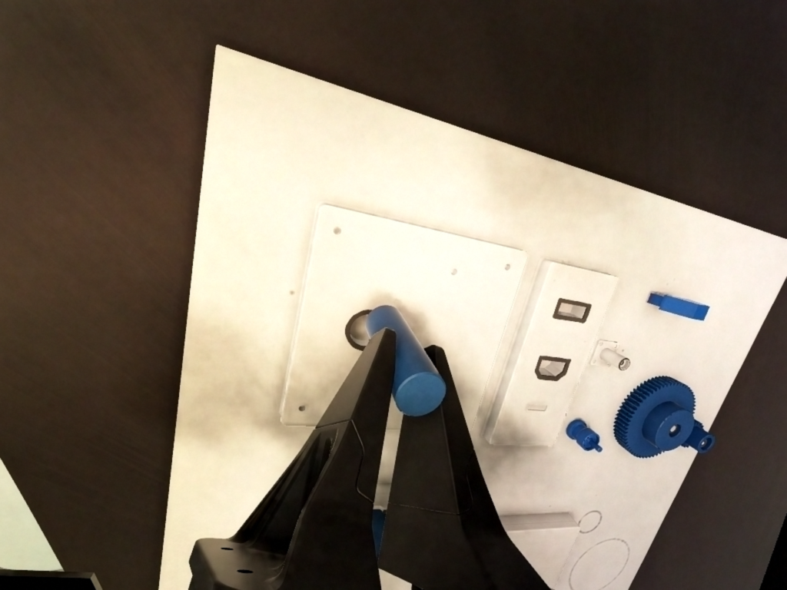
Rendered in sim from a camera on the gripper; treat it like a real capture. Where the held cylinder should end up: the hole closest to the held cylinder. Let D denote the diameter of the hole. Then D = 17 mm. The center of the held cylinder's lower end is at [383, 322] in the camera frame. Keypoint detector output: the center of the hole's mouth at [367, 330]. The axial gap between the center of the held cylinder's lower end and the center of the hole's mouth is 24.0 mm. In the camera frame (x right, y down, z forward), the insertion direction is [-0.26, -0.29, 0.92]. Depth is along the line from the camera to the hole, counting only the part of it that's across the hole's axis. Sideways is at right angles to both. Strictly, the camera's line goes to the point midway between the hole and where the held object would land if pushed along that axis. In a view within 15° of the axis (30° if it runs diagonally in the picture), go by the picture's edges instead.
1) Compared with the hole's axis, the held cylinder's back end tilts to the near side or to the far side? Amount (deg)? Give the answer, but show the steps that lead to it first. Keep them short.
If it were straight, the held cylinder would be seen about 25° from end-on
It's seen about 30° from end-on
Its back end leans 30 - 25 = 5° to the far side, so its leading end points to the near side
=> 5 deg to the far side
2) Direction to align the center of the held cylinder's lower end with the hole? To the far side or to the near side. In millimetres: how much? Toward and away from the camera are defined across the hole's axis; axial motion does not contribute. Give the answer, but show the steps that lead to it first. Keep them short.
Leading end at [383, 322], hole at [367, 330]
Gap along the axis ≈ 24.0 mm
Pushed straight in, it lands at [372, 304]
Its miss has a component of 20.5 px to the near side
Scale that way ≈ 1.88 px/mm
Offset = 20.5 / 1.88 = 10.9 mm
=> 10.9 mm to the far side
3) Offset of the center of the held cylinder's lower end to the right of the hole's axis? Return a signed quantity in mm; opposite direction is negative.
8.4
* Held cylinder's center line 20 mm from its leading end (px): [396, 346]
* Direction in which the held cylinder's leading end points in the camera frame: [-0.25, -0.38, 0.89]
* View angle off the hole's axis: 25 deg
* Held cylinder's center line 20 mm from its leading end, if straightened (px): [396, 341]
